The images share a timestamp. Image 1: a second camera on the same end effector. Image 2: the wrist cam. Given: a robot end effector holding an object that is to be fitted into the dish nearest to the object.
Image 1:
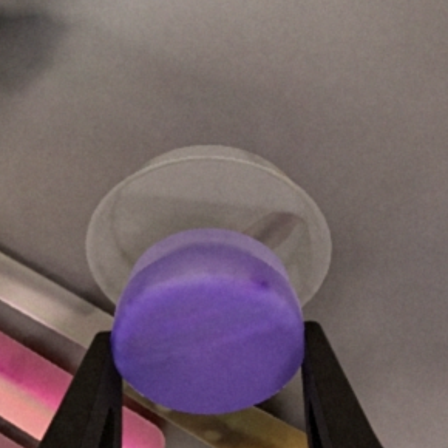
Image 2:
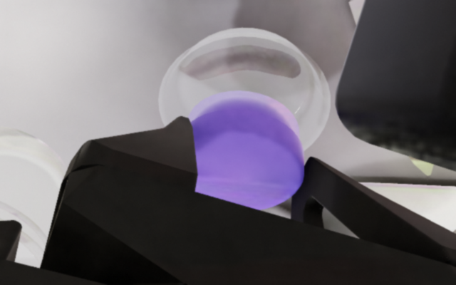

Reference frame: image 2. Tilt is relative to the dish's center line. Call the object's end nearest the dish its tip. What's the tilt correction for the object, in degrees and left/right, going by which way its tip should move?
4° left
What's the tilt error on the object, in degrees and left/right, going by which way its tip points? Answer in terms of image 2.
4° right
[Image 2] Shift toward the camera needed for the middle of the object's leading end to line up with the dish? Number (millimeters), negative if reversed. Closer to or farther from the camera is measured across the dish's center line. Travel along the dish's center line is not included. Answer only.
0.1
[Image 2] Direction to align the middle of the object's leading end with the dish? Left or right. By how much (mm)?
Right, 0.4 mm
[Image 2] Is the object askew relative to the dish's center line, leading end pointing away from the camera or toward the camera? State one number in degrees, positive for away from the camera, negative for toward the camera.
-6
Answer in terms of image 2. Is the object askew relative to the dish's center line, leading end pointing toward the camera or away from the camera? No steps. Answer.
Toward
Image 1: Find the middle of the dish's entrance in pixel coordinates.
(208, 257)
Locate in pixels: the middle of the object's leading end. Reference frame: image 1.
(208, 295)
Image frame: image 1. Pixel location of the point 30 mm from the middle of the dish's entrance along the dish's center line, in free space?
(205, 354)
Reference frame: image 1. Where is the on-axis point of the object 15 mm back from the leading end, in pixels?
(208, 340)
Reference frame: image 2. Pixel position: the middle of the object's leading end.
(242, 132)
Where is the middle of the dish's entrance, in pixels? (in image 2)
(244, 107)
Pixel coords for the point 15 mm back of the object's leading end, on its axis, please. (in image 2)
(238, 166)
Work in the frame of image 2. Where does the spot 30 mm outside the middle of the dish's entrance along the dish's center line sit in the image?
(243, 167)
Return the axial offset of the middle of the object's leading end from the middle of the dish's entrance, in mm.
13.2 mm
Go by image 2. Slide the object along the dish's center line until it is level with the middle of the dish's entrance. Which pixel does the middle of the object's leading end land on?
(243, 108)
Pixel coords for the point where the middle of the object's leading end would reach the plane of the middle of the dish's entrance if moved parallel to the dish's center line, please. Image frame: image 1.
(209, 256)
